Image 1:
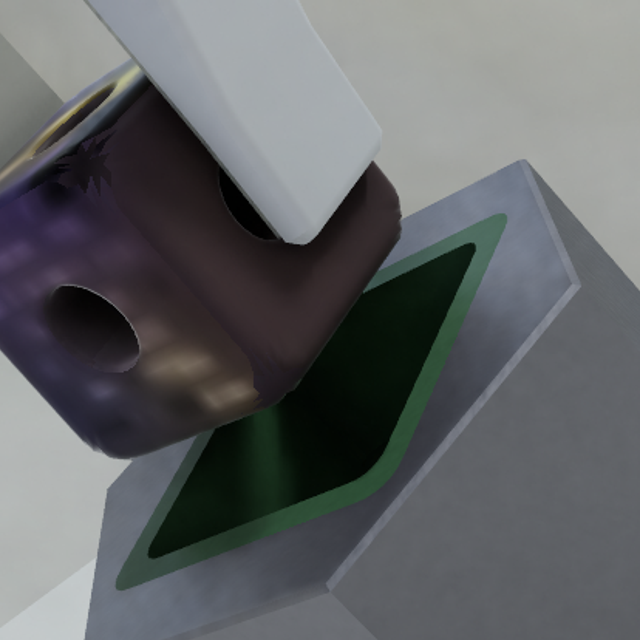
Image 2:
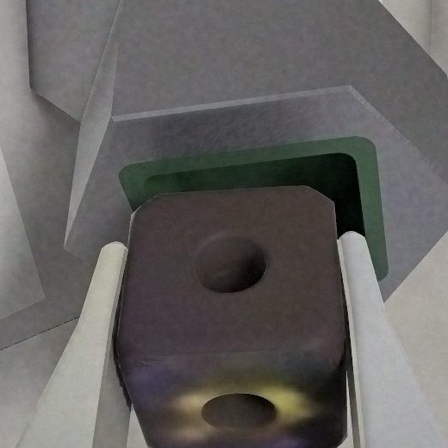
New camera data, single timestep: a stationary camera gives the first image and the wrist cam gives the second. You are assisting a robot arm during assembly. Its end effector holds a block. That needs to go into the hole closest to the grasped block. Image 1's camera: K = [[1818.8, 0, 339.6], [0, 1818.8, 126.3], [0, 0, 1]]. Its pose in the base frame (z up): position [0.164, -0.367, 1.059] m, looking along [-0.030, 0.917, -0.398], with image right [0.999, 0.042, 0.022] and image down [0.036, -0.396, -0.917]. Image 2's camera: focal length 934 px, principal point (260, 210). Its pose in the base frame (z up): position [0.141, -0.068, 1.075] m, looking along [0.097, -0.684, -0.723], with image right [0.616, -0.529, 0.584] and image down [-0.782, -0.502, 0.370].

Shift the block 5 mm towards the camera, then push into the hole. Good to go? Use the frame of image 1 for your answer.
Not yet. Swing the block's tail end 3° left and 3° towards the camera, pivoting on its leading end. Turn it 5° counterclockwise, as seen from its tail end. Then make that move, and slide it straight in.

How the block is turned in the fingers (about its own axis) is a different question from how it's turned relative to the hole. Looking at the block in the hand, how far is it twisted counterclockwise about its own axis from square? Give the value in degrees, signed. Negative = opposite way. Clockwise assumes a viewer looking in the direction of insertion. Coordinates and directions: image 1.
1
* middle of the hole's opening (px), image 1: (312, 398)
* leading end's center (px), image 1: (266, 345)
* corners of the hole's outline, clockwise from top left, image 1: (265, 340), (483, 235), (374, 473), (138, 565)
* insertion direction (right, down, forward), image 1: [0.65, 0.72, 0.26]
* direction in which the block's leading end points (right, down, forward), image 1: [0.62, 0.76, 0.21]
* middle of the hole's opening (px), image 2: (262, 228)
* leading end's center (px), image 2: (240, 246)
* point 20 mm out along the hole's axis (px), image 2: (265, 319)
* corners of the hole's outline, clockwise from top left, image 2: (138, 177), (354, 150), (370, 273), (187, 293)
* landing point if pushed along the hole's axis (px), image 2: (240, 218)
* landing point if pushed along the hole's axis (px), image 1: (303, 384)

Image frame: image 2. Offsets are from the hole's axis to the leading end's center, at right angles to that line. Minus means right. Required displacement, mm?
-4 mm
